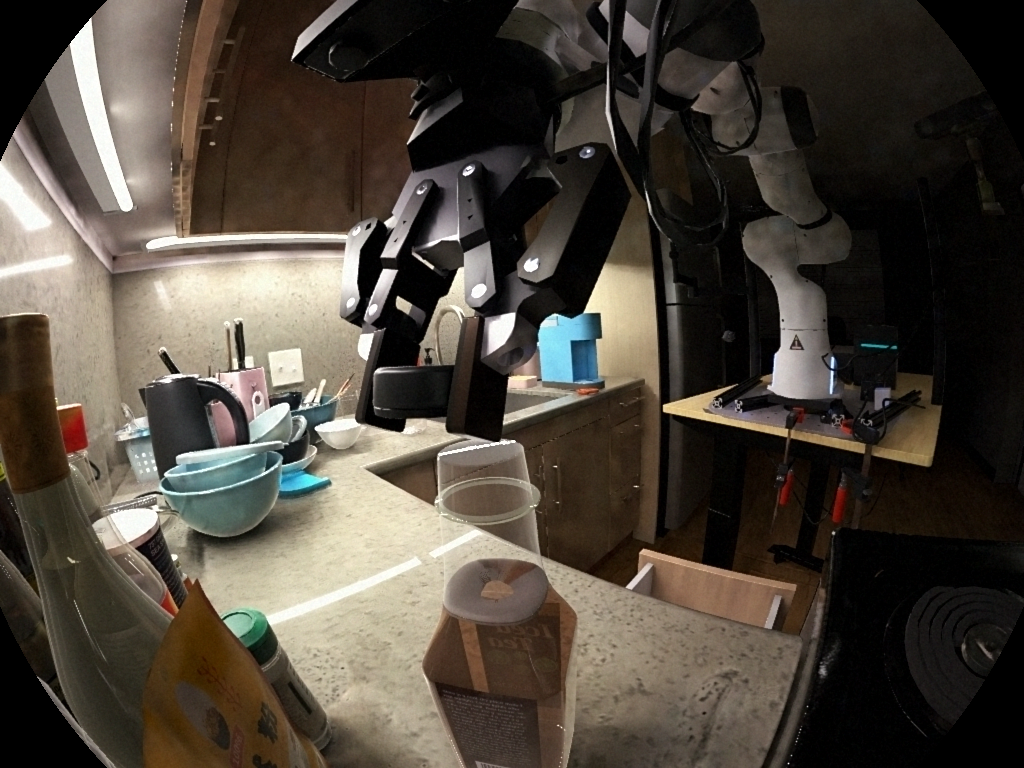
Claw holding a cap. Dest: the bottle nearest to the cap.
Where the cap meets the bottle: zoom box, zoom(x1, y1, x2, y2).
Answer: zoom(300, 290, 630, 620)
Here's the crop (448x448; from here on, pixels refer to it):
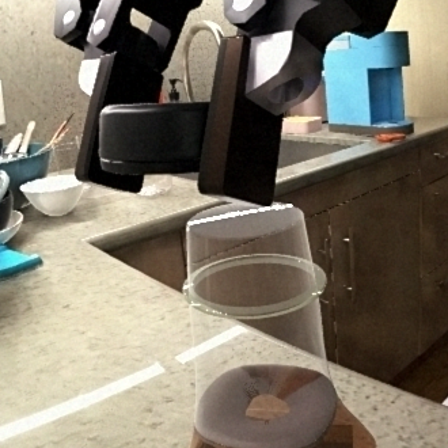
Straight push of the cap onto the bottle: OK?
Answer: Not yet. Tilt the cap's back end 3 deg left and 5 deg to the near side, pivoting on its leading end. Move the cap 16.6 mm right and 6.1 mm to the near side. Then slide it straight on.
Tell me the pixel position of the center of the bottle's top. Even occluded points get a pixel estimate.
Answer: [244, 217]
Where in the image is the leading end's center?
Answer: [175, 164]
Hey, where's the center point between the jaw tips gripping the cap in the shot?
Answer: [163, 198]
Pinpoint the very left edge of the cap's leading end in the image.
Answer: [102, 167]
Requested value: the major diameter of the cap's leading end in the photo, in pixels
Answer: 148 px
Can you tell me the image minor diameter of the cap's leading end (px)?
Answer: 17 px
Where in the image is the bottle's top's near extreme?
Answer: [251, 236]
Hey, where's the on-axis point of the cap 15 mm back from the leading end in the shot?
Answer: [172, 107]
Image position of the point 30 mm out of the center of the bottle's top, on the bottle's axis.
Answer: [233, 102]
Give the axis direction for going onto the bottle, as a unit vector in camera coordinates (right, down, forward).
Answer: [0.08, 0.99, 0.14]
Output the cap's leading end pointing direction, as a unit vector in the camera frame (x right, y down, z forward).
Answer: [0.03, 1.00, 0.05]
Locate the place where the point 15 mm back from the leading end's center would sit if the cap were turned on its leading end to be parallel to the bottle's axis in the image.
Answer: [169, 108]
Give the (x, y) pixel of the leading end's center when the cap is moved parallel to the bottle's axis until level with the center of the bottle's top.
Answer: [182, 217]
